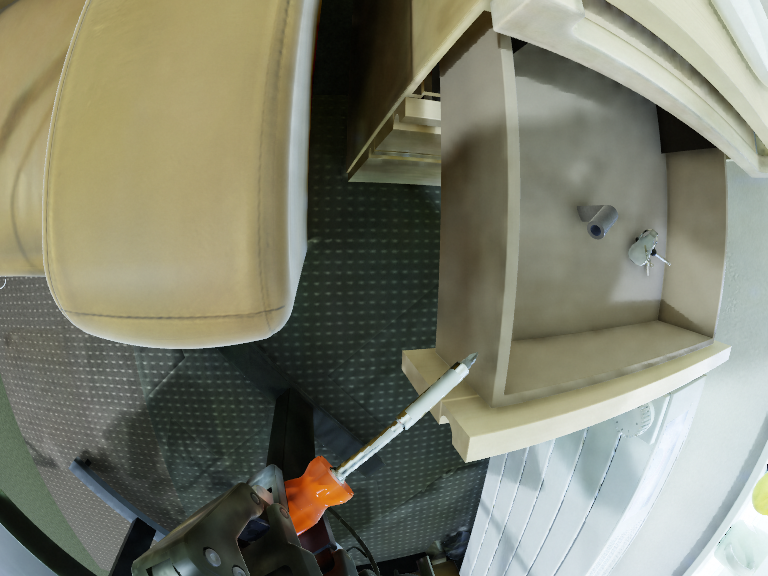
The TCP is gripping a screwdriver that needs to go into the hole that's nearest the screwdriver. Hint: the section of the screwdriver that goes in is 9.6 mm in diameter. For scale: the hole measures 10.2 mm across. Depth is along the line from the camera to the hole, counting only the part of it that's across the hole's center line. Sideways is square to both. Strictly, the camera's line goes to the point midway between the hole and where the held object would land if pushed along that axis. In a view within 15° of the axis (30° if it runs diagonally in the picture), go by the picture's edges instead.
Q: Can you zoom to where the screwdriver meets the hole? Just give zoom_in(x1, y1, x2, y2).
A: zoom_in(360, 190, 640, 470)
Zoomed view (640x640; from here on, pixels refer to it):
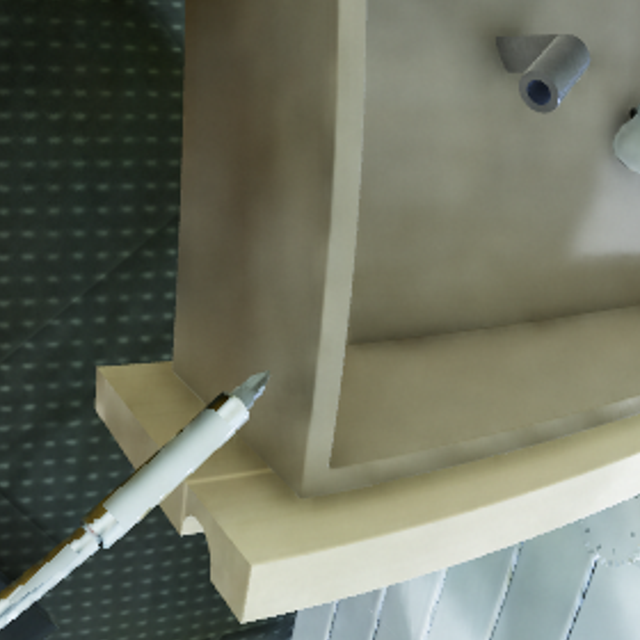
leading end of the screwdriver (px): (269, 372)
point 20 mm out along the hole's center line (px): (516, 118)
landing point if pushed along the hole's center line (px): (541, 89)
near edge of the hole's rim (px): (545, 84)
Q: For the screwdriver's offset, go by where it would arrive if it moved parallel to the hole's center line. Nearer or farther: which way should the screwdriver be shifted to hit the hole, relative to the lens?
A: Farther
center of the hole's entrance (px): (538, 92)
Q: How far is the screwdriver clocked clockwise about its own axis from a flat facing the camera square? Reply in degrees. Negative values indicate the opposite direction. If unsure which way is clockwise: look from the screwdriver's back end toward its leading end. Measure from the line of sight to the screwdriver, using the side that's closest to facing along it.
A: -16
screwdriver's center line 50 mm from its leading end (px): (125, 506)
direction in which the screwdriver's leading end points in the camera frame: [0.76, -0.57, 0.31]
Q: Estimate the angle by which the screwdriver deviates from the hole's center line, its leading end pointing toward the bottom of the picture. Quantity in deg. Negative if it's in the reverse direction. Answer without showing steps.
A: -1
